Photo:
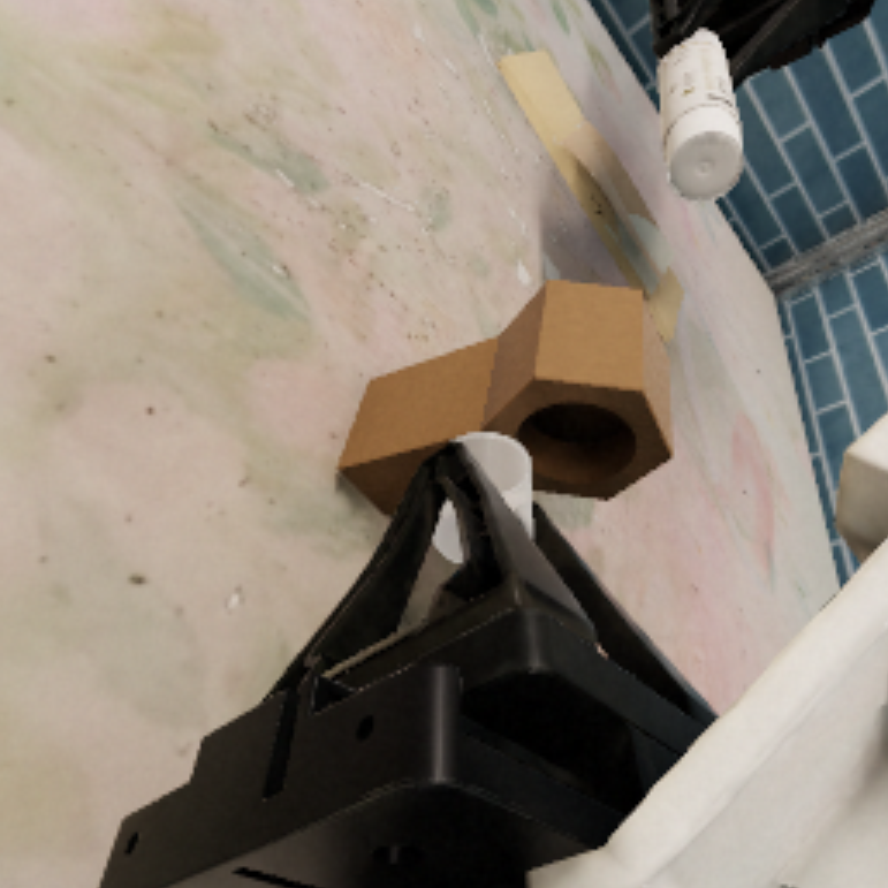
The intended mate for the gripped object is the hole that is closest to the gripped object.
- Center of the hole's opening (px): (574, 445)
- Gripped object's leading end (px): (484, 466)
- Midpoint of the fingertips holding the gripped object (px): (484, 486)
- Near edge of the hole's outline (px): (584, 403)
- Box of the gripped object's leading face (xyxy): [437, 431, 530, 497]
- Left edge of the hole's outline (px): (515, 437)
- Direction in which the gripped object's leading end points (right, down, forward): [0.02, -0.72, 0.70]
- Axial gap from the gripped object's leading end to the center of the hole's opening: 2 mm
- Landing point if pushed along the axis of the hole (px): (485, 460)
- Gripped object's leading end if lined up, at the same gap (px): (574, 451)
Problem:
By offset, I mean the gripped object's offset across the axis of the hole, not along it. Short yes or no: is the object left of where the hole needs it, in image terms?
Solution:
Yes
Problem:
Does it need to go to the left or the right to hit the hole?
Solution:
right
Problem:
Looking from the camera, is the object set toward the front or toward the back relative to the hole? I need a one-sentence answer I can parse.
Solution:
It is set toward the back.
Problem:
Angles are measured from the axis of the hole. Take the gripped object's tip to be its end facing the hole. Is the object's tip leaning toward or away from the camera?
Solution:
It's leaning away from the camera.
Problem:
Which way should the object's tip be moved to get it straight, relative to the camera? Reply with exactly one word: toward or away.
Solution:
toward
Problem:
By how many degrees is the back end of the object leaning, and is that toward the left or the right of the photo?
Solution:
6.9°, toward the right.
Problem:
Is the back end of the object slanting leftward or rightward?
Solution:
It slants rightward.
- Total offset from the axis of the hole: 26 mm
